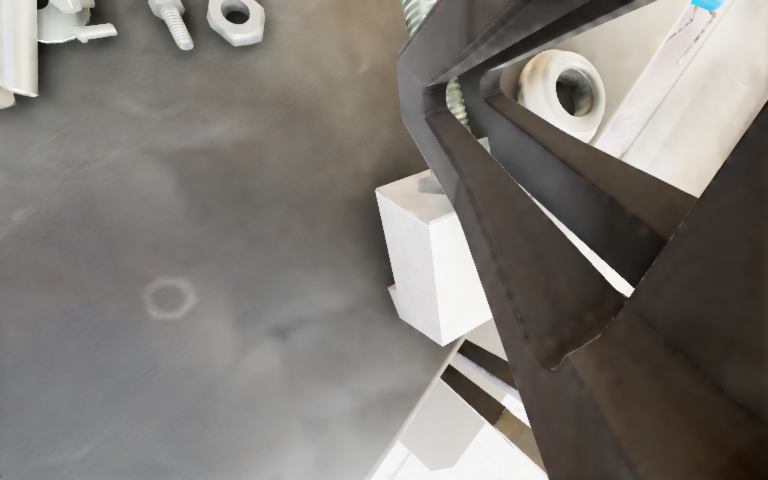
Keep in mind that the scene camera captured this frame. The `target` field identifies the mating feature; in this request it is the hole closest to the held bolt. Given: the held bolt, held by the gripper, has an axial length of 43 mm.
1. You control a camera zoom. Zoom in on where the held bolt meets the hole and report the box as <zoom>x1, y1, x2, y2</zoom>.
<zoom>330, 0, 640, 310</zoom>
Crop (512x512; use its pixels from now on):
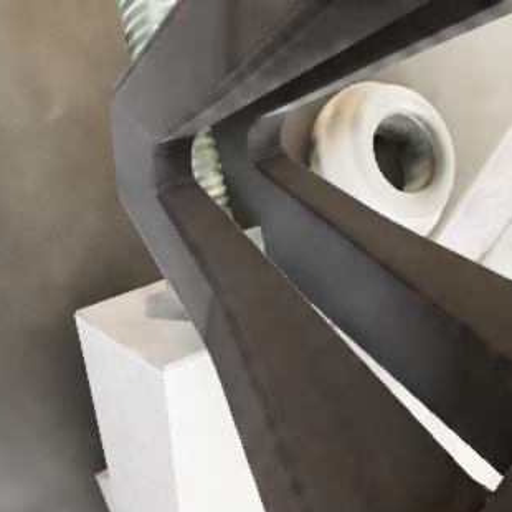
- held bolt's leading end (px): [215, 284]
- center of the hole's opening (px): [191, 300]
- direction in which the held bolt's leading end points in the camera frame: [0.30, 0.91, 0.27]
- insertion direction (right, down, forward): [0.18, 0.83, 0.52]
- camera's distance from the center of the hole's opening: 7.5 cm
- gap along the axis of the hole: 2.8 mm
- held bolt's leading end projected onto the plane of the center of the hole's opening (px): [216, 302]
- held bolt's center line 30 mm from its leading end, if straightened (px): [206, 34]
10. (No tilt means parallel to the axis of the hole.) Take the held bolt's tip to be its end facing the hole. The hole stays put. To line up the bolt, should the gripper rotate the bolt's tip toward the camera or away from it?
Rotate the tip 13° away from the camera.
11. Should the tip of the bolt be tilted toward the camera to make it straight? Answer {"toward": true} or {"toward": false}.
{"toward": false}
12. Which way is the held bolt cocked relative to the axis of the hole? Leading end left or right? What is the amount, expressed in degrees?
right, 10 deg
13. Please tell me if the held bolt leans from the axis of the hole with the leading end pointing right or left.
right
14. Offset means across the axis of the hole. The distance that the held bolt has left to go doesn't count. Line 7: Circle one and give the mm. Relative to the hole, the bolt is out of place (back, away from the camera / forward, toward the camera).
Forward, toward the camera, 1.7 mm
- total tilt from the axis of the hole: 17 deg
